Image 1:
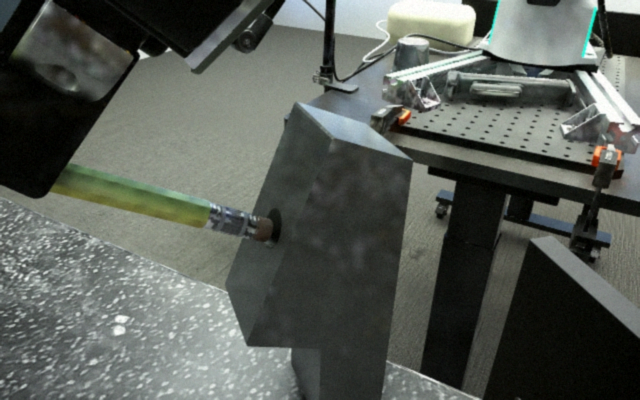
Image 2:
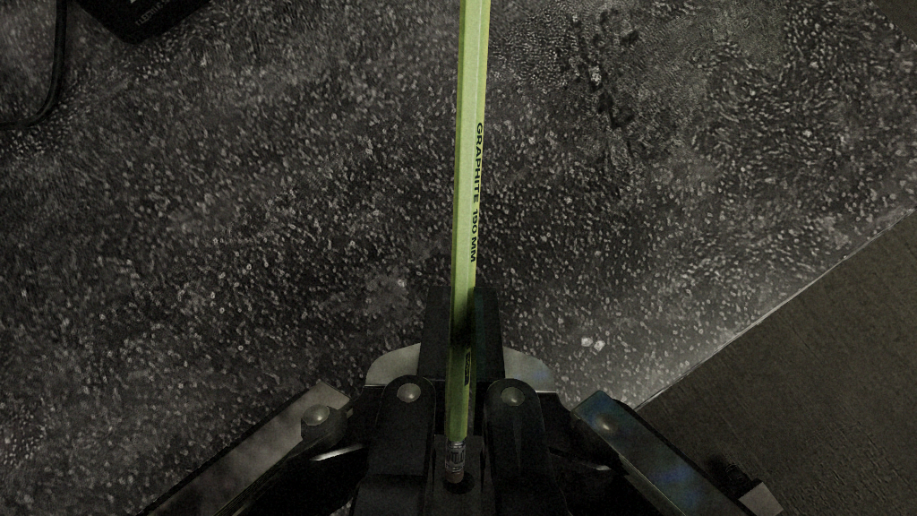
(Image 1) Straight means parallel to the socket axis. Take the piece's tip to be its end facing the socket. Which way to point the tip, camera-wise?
Toward the camera.
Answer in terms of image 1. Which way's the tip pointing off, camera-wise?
Away from the camera.
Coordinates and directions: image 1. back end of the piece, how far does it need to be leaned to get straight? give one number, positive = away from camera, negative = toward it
+3°
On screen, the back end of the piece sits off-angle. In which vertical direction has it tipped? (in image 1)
Up
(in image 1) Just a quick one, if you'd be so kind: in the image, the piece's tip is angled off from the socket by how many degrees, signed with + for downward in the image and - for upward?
+5°
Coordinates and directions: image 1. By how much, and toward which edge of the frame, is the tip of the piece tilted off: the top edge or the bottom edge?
5° toward the bottom edge
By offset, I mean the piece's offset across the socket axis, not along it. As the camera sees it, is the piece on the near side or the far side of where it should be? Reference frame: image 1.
the near side
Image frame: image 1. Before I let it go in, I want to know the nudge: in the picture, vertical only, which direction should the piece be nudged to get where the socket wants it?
Up
